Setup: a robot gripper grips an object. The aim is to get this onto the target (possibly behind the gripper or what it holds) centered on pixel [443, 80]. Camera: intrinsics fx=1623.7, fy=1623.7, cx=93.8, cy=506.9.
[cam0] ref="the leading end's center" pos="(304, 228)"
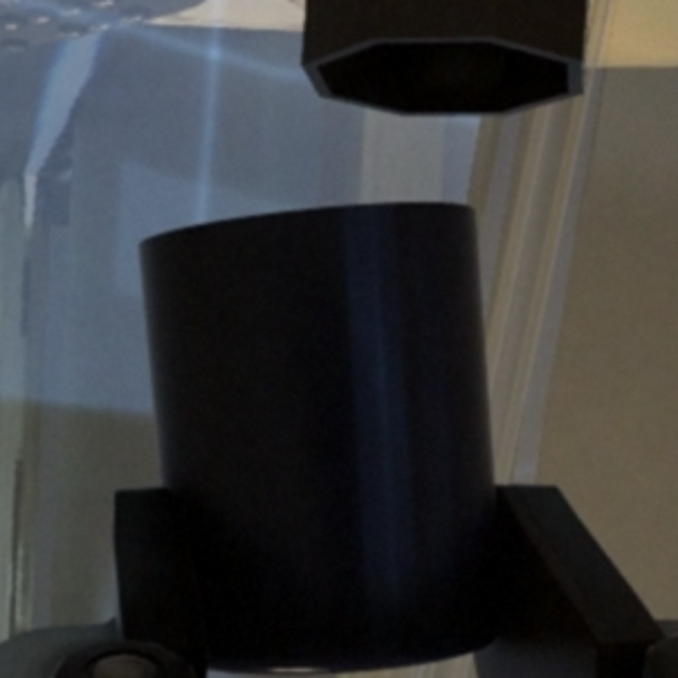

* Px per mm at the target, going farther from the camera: 2.9
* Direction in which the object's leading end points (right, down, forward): [-0.09, -0.99, -0.05]
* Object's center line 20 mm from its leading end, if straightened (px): (291, 421)
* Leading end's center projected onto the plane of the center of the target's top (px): (314, 84)
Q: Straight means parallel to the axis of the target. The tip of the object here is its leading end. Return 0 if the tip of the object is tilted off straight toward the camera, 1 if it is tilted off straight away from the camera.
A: 0
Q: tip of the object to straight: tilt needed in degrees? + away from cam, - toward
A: +5°
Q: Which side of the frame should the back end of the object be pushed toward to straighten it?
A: Left
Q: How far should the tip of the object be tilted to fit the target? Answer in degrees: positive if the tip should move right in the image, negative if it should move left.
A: +8°
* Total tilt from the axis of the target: 10 degrees
